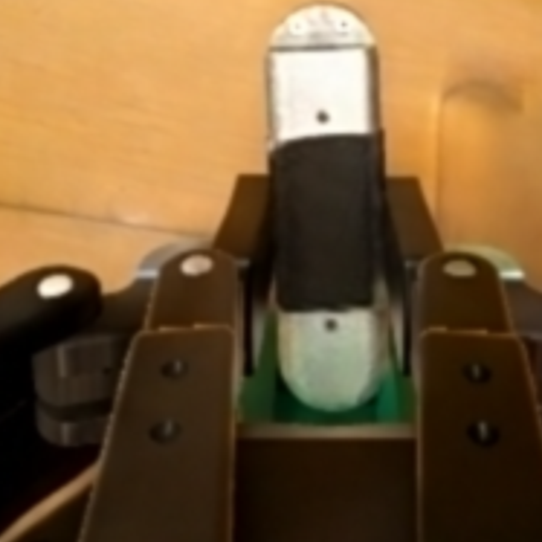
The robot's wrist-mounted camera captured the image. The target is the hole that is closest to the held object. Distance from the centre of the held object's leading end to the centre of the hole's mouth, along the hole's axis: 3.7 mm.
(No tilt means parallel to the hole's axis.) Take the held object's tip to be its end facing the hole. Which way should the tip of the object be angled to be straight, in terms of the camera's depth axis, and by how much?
Away from the camera, 10°
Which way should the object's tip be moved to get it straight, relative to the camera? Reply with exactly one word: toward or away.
away
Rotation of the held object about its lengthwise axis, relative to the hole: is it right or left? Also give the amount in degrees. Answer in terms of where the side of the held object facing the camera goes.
Left, 1 degree
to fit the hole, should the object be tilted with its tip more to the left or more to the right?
left
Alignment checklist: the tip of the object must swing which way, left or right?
left
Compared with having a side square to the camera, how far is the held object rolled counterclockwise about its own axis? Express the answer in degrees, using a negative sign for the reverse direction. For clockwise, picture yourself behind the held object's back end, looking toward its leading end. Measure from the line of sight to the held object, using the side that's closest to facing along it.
-1
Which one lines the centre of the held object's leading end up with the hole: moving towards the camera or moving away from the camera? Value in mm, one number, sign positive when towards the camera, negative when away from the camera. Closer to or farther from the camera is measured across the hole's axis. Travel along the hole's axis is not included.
-2.8
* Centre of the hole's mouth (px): [336, 386]
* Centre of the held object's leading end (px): [335, 383]
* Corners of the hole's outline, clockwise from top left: [280, 332], [391, 348], [401, 449], [270, 431]
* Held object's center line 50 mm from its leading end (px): [326, 173]
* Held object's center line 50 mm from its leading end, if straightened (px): [377, 199]
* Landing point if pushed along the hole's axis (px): [332, 395]
